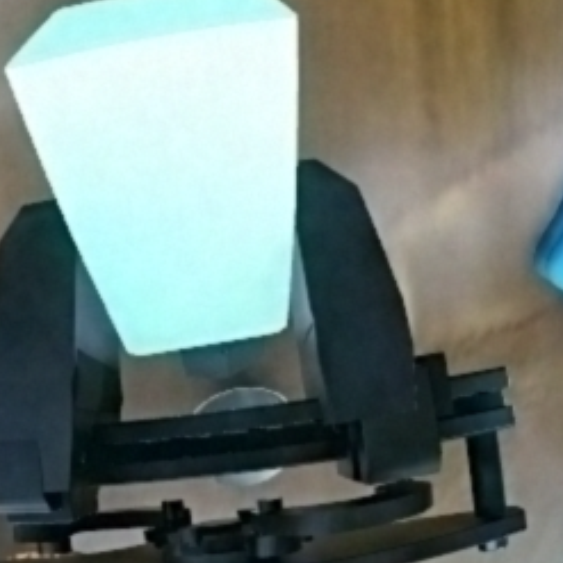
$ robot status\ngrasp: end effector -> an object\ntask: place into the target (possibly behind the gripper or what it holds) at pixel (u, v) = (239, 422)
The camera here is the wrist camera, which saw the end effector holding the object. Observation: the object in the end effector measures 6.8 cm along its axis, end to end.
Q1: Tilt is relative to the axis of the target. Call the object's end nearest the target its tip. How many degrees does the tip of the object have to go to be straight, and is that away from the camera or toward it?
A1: 12°, toward the camera

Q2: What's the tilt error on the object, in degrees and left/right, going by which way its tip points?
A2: 4° left

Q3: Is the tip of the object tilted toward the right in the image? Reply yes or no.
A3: no

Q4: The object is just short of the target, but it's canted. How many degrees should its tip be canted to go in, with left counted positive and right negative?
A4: -4°

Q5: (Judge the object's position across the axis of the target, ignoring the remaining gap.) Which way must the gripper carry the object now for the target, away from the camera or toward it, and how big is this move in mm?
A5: Away from the camera, 4 mm.

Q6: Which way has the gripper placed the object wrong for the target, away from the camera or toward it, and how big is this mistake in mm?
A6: Toward the camera, 4 mm.

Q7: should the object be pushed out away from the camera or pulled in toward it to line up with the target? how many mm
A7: pushed out away from the camera, 4 mm
